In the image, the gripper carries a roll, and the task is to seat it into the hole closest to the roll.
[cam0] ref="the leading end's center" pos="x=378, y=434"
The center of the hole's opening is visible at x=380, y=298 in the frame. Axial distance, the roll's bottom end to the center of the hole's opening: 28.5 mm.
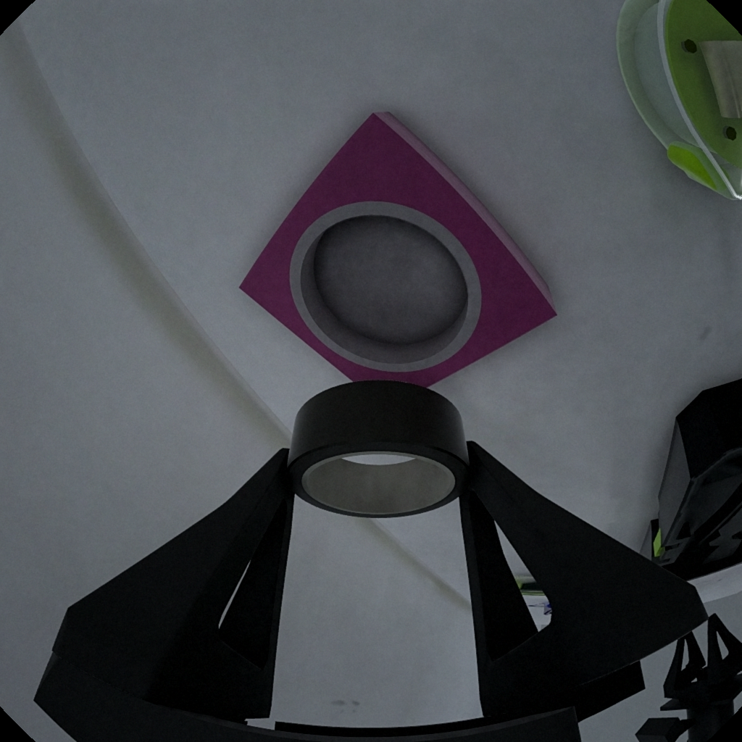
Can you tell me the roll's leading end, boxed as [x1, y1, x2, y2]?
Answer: [294, 378, 462, 472]

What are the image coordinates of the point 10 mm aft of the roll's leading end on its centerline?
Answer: x=378, y=463

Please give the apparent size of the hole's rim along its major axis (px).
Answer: 172

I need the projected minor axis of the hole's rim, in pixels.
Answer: 142

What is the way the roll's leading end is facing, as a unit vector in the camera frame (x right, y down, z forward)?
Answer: [0.02, -0.73, 0.69]

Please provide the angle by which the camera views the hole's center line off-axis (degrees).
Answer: 34

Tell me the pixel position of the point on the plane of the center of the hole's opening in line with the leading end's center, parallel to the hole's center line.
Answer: x=398, y=371

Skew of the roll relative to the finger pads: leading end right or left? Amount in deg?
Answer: 1° right

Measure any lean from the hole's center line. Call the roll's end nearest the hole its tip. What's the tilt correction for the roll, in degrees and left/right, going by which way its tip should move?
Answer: 15° right

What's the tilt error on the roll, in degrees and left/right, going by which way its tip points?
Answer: 15° left

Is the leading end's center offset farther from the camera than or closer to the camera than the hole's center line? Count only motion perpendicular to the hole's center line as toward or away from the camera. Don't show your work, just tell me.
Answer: farther

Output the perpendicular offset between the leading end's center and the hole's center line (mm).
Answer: 30.3
